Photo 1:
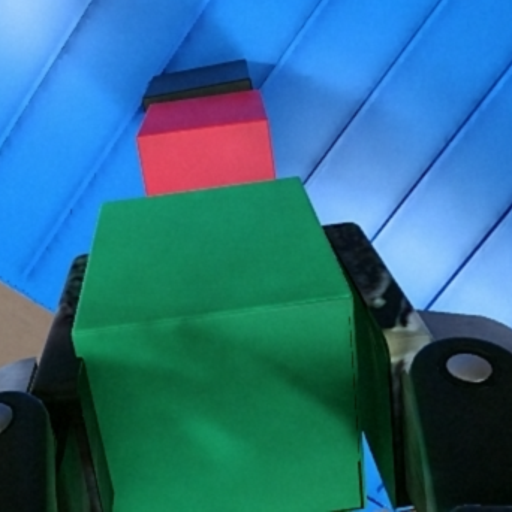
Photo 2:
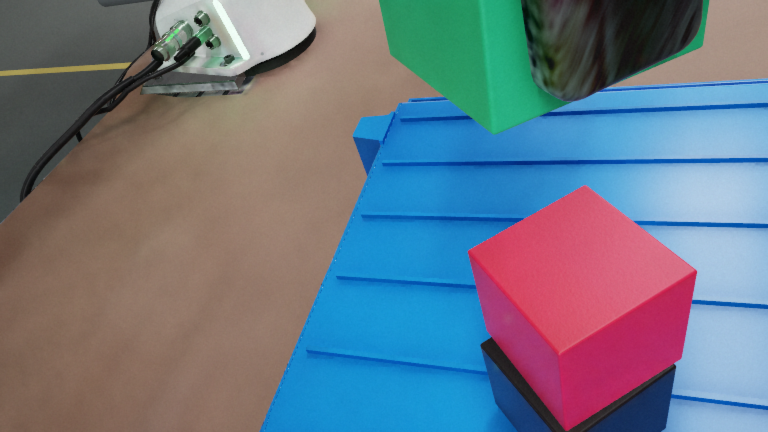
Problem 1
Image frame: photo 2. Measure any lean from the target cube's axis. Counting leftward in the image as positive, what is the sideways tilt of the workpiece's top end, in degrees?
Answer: -2°

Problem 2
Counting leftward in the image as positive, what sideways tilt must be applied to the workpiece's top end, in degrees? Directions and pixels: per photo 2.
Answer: 2°

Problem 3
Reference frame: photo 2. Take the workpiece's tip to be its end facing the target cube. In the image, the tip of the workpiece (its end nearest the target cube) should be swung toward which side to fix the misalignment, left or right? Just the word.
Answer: right

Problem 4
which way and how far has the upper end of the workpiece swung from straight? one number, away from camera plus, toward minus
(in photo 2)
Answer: +6°

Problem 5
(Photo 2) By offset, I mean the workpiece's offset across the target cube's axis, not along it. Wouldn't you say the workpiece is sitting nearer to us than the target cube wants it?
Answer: Yes

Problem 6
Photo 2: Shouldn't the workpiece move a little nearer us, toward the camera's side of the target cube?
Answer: No

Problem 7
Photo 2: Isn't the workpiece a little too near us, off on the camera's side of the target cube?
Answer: Yes

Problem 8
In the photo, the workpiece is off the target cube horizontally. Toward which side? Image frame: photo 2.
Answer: The left side

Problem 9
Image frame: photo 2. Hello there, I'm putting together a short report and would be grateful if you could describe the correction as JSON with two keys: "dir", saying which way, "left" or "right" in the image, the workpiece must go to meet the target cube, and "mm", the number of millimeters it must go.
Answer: {"dir": "right", "mm": 5.3}

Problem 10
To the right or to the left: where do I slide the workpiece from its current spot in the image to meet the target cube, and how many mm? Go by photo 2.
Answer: To the right, 5.3 mm
